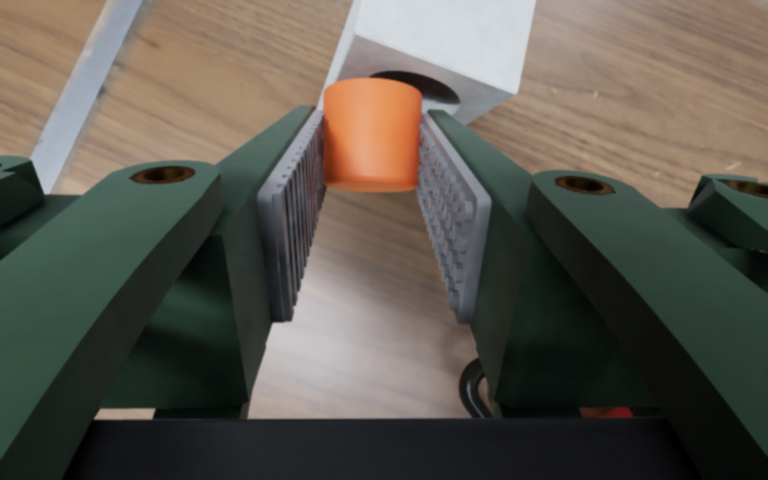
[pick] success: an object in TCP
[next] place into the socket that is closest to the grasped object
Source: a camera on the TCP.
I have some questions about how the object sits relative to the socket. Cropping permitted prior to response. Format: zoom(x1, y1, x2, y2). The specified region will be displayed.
zoom(250, 0, 530, 280)
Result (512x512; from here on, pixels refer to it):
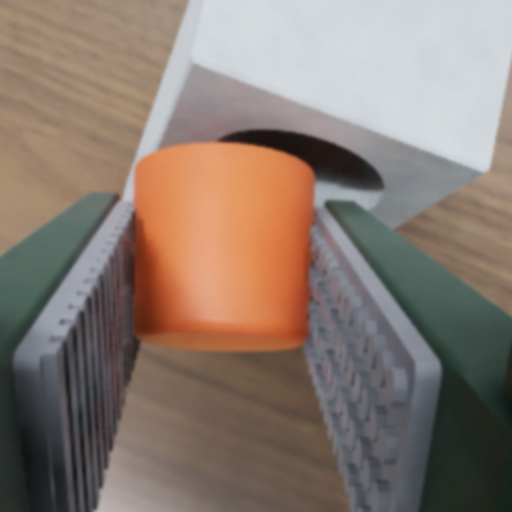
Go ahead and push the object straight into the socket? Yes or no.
No. Swing the object's rear end 11° left and 5° closer to the camera, pivoting on its leading end. Move the object 10.5 mm right and 1.2 mm farther from the camera. Then slide it straight in.
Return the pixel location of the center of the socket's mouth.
(294, 178)
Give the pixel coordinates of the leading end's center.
(224, 176)
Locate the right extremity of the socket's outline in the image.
(381, 199)
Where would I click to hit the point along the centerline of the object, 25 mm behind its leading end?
(220, 340)
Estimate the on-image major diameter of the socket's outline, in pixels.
181 px
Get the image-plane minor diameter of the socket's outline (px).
80 px
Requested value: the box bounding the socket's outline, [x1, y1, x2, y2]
[206, 129, 384, 217]
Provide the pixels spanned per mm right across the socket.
6.4
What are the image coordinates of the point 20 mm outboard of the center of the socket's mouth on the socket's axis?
(267, 301)
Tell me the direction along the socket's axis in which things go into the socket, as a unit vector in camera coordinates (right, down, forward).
[0.21, -0.97, 0.08]
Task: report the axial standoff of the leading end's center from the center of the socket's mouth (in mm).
3.0 mm
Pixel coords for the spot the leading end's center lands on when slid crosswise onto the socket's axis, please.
(290, 196)
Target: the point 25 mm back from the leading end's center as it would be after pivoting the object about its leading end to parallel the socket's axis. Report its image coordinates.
(188, 334)
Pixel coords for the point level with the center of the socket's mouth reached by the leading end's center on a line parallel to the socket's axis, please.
(229, 158)
